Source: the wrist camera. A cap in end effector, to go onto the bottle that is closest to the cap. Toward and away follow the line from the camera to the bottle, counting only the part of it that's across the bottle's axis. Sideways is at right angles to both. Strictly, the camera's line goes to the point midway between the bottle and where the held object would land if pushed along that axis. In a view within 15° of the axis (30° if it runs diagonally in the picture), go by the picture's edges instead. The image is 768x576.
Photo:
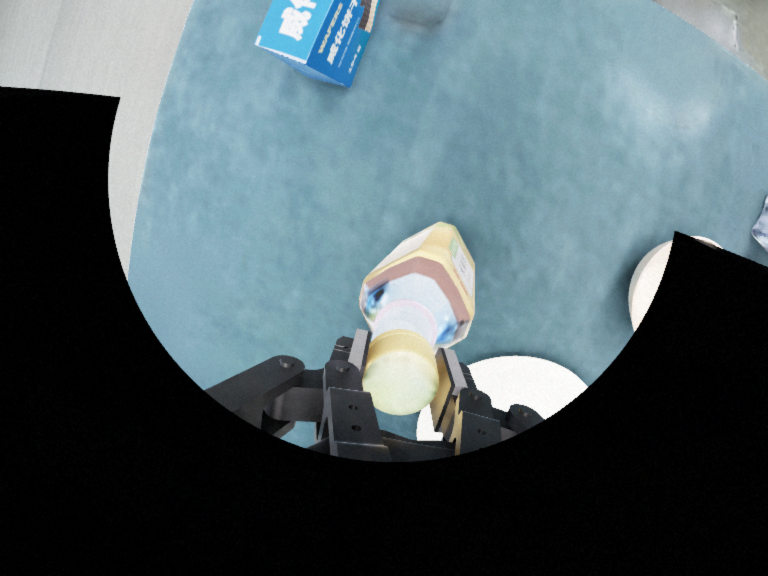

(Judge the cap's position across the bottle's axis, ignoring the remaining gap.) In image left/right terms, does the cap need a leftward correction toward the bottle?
Yes
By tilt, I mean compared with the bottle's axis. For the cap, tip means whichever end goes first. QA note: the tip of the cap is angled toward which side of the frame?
Left
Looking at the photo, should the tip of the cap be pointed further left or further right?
It should be pointed further right.
